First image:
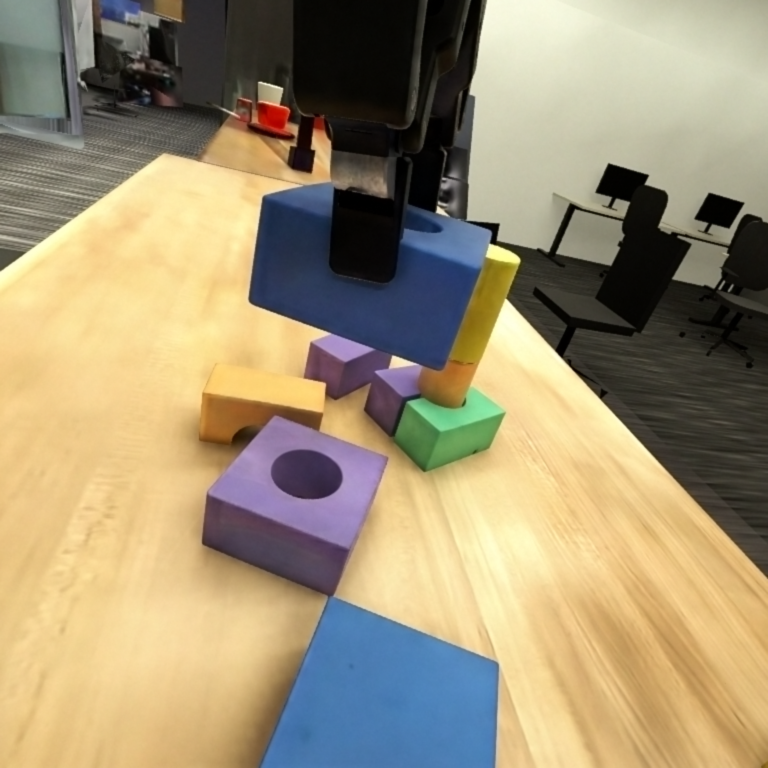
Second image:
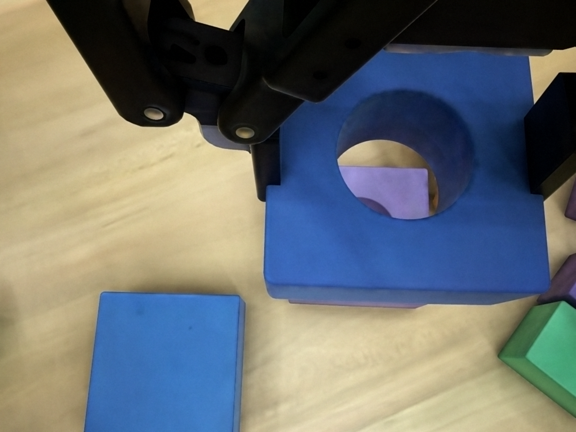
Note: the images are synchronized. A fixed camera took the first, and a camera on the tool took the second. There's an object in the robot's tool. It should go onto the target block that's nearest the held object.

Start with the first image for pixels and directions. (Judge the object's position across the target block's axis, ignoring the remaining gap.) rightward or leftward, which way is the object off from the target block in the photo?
rightward

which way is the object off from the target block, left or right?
right

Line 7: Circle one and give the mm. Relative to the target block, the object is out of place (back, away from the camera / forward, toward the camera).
Forward, toward the camera, 8.4 mm

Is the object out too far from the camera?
No

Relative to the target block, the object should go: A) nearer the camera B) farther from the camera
B
